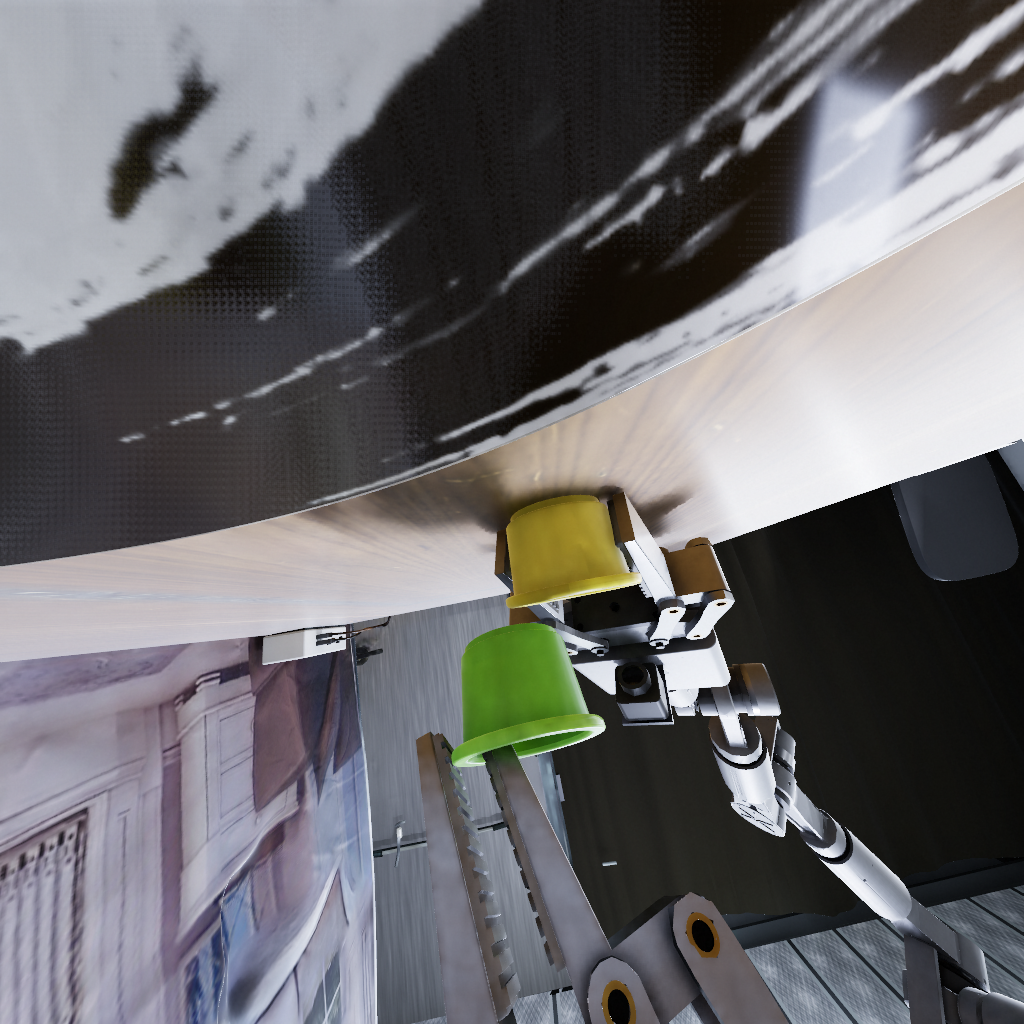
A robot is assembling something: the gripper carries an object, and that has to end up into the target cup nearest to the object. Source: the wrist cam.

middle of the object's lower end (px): (511, 643)
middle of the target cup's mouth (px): (573, 596)
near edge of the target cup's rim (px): (579, 594)
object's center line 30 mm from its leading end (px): (527, 733)
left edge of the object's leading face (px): (466, 654)
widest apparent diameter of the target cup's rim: 113 px
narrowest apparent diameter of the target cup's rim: 1 px
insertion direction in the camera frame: [-0.18, -0.94, 0.28]
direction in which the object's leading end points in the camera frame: [-0.18, -0.74, 0.65]
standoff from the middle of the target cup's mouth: 13.1 mm
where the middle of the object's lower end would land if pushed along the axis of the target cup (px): (505, 609)
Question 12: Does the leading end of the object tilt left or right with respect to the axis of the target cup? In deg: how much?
left, 3 degrees
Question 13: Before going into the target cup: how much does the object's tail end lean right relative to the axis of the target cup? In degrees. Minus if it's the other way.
3
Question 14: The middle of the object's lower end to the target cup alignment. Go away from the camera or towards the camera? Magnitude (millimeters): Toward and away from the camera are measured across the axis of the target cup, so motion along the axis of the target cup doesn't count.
Can't tell exactly from this view: somewhere between 0.0 mm and 17.0 mm away. A closer look or another angle would help.
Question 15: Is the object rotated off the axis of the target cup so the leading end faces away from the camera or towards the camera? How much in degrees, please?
away, 24 degrees
